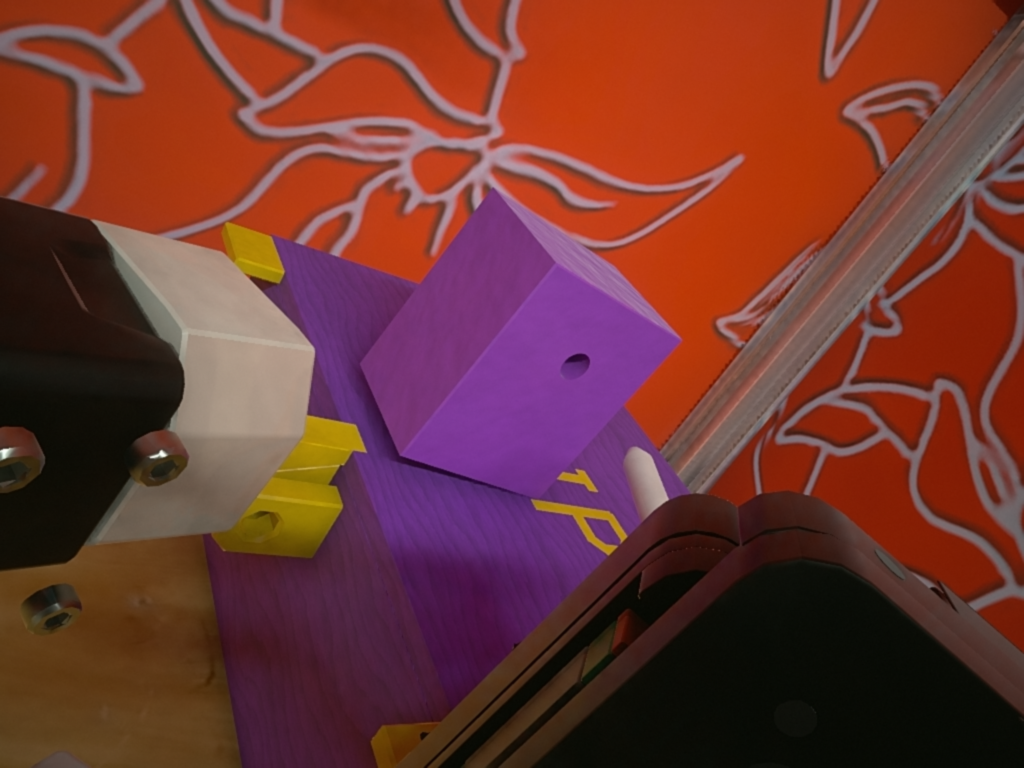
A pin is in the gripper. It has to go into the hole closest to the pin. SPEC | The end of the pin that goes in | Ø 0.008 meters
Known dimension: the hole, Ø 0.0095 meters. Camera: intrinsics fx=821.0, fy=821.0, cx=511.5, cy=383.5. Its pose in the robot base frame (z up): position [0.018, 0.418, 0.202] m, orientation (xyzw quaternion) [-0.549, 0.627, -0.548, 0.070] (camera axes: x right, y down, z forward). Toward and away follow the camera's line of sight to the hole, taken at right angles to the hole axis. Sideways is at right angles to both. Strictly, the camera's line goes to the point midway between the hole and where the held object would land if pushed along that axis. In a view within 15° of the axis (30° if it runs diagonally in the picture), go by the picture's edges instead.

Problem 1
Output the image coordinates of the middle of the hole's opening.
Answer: [575, 366]
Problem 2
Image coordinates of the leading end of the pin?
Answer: [633, 452]
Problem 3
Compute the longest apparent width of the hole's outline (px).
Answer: 33
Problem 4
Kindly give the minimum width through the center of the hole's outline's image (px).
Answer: 22
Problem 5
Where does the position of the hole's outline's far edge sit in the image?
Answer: [581, 375]
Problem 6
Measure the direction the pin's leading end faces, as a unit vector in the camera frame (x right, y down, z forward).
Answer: [-0.05, -0.44, 0.89]
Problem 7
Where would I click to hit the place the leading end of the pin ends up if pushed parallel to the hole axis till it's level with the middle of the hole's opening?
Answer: [582, 382]
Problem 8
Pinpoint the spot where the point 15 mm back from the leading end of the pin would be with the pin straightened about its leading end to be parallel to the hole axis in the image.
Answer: [662, 491]
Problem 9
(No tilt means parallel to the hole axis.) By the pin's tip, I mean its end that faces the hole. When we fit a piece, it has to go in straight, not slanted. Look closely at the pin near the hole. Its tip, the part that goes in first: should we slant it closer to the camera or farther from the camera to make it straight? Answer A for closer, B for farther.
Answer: A
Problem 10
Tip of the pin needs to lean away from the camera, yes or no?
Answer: No
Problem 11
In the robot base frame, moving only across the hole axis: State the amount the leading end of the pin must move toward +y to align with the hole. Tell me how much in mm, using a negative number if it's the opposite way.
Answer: 6.2
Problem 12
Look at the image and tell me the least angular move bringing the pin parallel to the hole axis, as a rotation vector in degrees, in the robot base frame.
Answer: [0, -2, 25]
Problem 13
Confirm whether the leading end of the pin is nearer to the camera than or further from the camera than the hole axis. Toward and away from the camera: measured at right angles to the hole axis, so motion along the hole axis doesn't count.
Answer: further
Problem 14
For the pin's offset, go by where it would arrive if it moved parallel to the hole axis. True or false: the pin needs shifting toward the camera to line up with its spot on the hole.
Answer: True
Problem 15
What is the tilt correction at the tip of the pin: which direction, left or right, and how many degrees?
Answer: Left, 8.9°
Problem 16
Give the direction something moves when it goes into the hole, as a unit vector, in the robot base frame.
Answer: [1.00, 0.00, 0.00]
